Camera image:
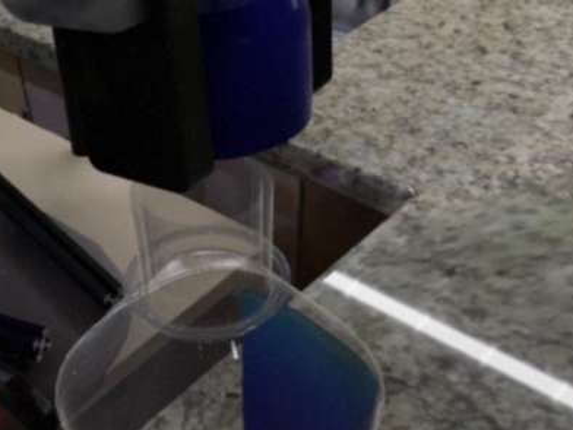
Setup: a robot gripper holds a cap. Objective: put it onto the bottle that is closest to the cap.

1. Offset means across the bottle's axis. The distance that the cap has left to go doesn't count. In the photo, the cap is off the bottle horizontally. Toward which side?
The right side
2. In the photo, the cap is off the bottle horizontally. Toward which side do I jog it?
The left side
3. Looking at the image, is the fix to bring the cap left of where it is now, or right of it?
The fix is to bring it left.
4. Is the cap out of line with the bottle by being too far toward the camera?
No
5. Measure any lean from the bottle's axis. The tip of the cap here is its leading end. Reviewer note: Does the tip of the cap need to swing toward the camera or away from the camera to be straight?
The tip needs to swing 3.5° away from the camera.
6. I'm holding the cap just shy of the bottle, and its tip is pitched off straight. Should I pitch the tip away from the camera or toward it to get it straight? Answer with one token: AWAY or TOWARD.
AWAY
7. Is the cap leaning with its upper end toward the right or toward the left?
Its upper end is leaning toward the left.
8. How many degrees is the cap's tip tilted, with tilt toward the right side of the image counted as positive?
2.0°
